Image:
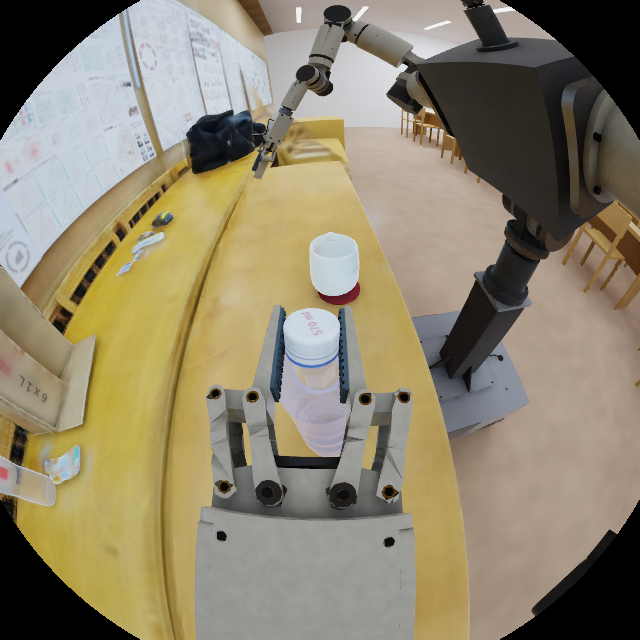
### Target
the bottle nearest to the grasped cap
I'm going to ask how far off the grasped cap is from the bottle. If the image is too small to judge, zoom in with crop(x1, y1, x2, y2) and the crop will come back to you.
crop(280, 300, 380, 400)
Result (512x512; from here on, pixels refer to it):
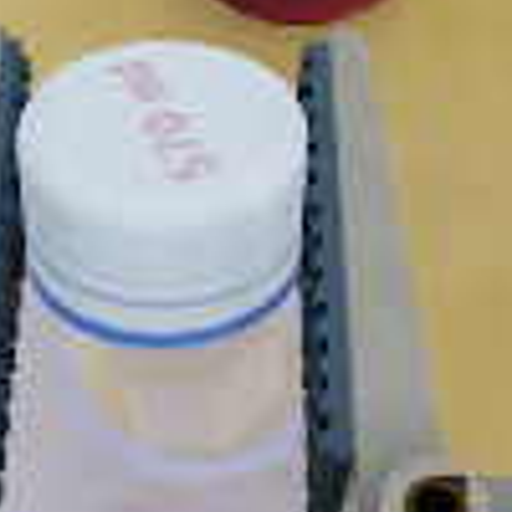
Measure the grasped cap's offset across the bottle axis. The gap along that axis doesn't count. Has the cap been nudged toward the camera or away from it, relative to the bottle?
Away from it
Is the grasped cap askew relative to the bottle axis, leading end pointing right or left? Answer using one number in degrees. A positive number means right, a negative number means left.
-8
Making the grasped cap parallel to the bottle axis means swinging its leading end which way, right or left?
right
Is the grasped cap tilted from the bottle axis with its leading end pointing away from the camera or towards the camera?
towards
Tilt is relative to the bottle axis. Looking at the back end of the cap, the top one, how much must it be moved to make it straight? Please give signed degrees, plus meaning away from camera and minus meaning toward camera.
-14°
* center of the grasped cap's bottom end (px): (164, 251)
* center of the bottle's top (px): (173, 300)
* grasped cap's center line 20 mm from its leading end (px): (162, 123)
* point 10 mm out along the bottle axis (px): (164, 259)
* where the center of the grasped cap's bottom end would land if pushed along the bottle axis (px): (169, 276)
